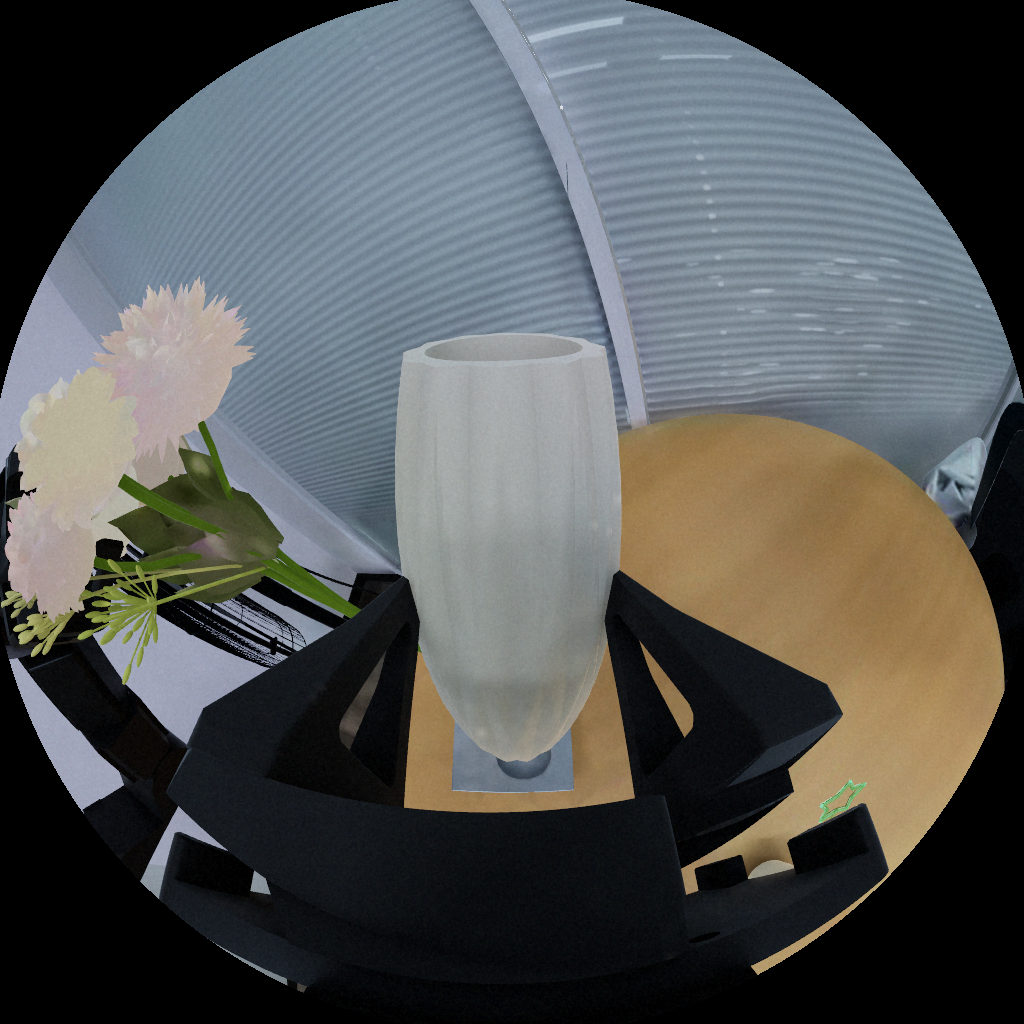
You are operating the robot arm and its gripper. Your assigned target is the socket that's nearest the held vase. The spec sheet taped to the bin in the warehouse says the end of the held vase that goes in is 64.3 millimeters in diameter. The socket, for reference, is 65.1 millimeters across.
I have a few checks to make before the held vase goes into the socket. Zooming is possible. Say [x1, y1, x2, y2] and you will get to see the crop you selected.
[280, 340, 760, 820]
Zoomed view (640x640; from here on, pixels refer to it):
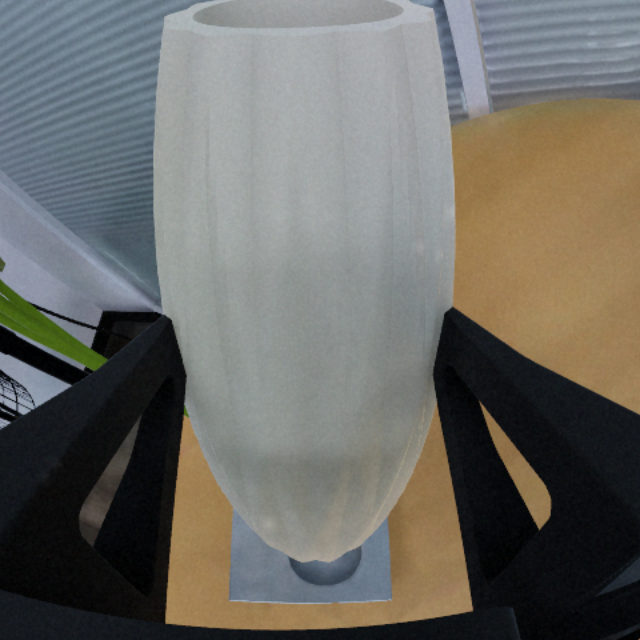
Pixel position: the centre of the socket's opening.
(324, 548)
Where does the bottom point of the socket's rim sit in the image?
(325, 586)
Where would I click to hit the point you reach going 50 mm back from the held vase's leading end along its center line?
(314, 474)
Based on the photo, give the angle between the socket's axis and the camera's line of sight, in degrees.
5 degrees
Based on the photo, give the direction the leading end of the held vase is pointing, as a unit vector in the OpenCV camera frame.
[0.02, 0.81, 0.58]
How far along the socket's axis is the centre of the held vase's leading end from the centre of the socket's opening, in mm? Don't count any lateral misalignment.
Can't tell exactly from nearly end-on: about 169 to 213 mm. A look from the side would settle it.
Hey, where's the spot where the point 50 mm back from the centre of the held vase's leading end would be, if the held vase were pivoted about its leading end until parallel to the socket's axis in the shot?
(313, 496)
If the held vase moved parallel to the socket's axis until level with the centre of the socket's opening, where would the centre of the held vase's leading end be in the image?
(319, 549)
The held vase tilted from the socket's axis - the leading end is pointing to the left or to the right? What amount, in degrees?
0 degrees
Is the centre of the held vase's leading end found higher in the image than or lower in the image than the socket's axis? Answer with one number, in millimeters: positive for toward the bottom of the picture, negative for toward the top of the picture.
0
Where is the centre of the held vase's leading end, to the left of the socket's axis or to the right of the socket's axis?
left
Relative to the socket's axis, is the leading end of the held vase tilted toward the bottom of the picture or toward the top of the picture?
down
